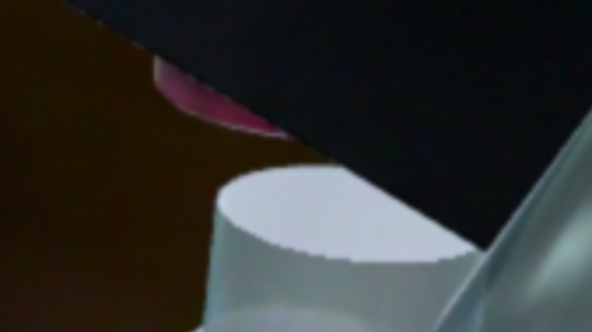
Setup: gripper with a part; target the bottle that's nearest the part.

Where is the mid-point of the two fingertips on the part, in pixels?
(489, 38)
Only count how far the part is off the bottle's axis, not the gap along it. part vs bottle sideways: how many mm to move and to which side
4.5 mm, right
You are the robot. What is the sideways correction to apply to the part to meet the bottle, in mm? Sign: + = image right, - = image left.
+4.5 mm
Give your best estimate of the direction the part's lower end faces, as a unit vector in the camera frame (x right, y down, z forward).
[-0.10, 0.97, 0.22]
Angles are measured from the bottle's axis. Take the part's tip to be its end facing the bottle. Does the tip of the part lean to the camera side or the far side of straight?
It leans to the camera side, by 4°.
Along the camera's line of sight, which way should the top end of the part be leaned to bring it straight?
Toward the camera
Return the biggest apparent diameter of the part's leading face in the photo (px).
319 px
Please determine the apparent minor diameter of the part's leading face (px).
76 px
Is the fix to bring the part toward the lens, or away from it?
Toward the lens, 4.5 mm.
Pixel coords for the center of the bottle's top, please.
(356, 212)
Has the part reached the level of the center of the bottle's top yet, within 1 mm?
no
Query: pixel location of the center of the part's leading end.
(311, 104)
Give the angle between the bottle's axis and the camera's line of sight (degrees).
71°
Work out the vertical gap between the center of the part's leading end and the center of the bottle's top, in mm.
7.1 mm
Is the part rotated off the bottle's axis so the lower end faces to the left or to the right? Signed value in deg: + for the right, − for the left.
1
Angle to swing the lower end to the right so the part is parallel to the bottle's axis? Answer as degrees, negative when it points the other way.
-1
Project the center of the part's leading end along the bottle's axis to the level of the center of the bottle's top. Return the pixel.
(302, 187)
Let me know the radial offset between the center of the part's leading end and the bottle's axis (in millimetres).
6.3 mm
